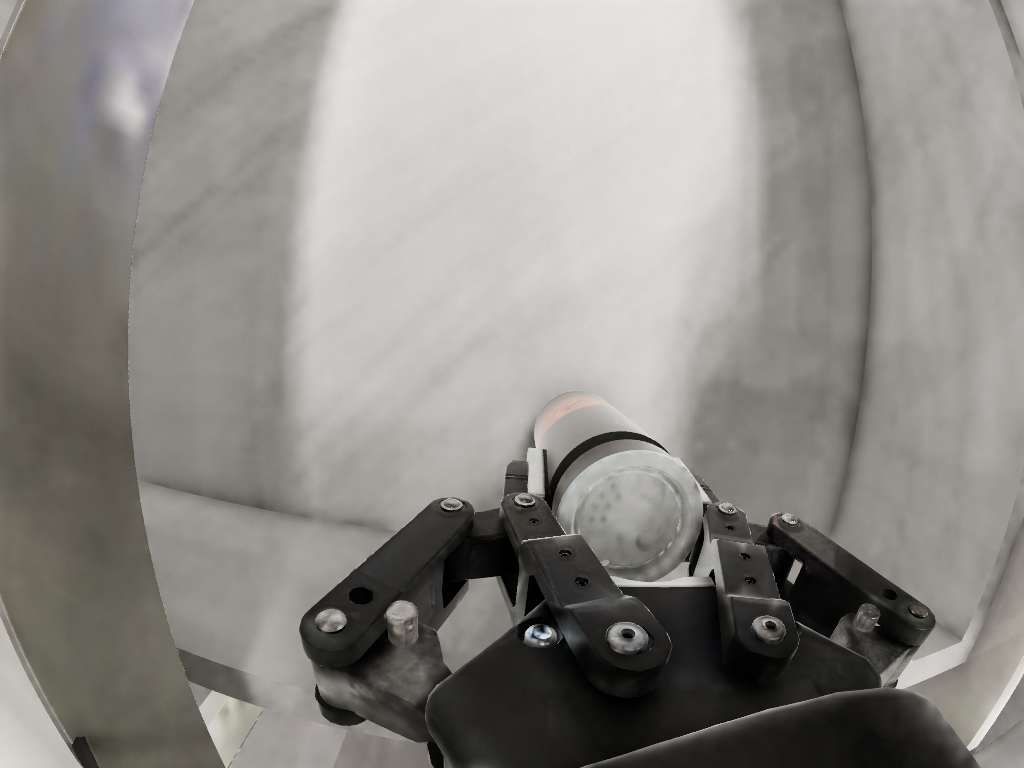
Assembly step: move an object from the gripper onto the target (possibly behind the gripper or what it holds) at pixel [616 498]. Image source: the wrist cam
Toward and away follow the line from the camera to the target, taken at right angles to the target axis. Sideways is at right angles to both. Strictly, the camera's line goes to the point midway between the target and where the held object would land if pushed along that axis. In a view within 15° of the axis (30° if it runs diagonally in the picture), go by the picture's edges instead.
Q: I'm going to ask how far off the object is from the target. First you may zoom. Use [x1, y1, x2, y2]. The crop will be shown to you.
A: [450, 350, 740, 640]
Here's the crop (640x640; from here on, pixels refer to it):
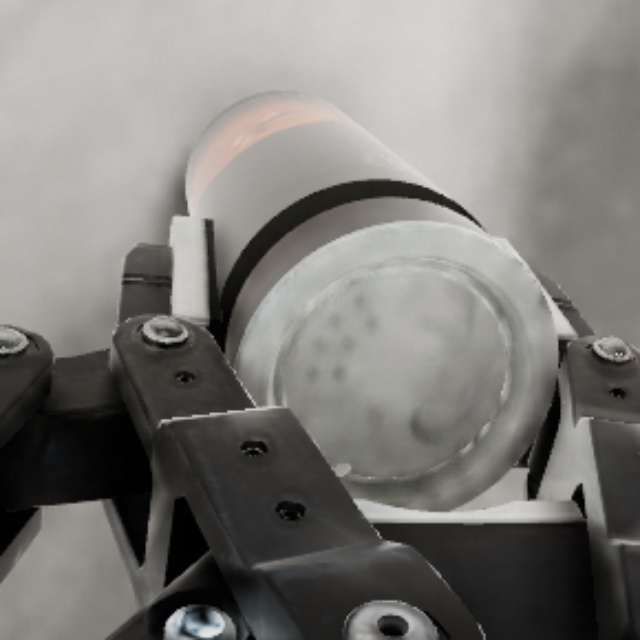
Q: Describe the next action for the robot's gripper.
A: Move the object 2.1 mm nearer to the camera. Then slide it straight on.
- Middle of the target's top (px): (367, 326)
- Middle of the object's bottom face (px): (379, 346)
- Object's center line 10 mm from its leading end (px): (396, 377)
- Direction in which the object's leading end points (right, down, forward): [0.02, -0.12, 0.99]
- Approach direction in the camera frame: [0.00, -0.13, 0.99]
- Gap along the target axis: 2.9 mm
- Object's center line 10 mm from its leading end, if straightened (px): (397, 377)
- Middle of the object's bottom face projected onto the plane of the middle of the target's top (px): (375, 338)
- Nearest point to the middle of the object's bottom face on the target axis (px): (372, 334)
